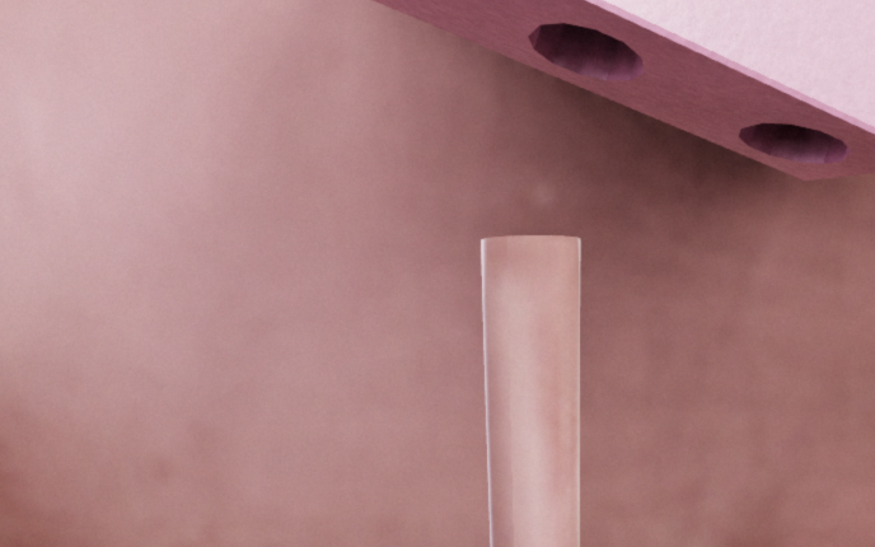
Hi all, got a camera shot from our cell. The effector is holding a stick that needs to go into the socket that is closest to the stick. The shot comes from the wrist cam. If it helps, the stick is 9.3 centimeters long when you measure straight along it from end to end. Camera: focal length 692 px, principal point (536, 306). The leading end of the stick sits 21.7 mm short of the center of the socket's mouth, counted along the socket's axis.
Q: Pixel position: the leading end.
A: (530, 239)
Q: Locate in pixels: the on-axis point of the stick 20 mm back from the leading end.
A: (532, 407)
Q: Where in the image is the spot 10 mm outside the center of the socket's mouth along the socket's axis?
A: (560, 138)
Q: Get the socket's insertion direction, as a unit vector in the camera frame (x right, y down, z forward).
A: [0.29, -0.96, -0.01]
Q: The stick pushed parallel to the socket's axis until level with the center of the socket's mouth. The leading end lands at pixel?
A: (583, 63)
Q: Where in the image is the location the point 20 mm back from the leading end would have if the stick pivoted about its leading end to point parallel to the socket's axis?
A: (482, 400)
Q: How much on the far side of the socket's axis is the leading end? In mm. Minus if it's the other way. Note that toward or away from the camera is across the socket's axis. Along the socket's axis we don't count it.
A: 3.3
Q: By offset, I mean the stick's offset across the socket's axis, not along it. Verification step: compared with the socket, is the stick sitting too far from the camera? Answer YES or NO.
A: YES
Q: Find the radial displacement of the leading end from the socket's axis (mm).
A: 3.3 mm
